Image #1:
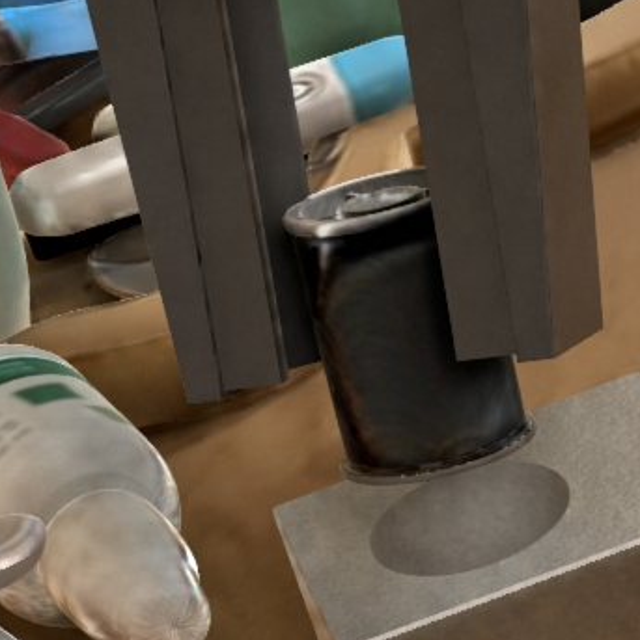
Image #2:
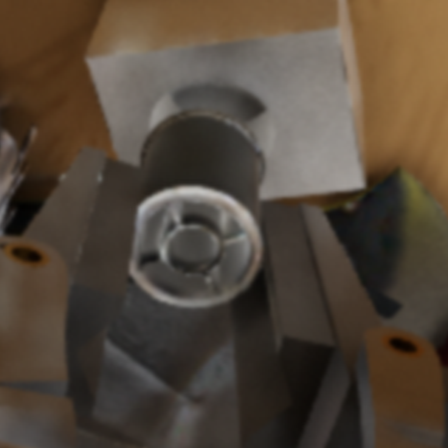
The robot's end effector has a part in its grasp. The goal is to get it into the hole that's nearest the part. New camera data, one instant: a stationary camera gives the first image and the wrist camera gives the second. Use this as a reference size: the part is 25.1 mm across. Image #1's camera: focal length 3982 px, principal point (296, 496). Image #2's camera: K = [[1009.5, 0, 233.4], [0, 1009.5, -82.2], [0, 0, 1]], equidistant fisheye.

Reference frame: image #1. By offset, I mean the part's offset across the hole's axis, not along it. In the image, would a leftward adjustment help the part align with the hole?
No
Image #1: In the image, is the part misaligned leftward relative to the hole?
Yes
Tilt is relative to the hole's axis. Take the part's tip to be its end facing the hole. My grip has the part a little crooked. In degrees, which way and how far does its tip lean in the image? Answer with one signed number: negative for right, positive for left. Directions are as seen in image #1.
5°
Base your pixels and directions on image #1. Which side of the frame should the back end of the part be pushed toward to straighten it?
Left
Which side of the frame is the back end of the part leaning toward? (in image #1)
Right
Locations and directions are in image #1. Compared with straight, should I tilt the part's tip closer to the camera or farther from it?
Farther from the camera.
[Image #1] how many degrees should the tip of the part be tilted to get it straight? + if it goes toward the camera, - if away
-12°
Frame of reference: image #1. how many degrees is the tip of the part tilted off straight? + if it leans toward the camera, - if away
+12°
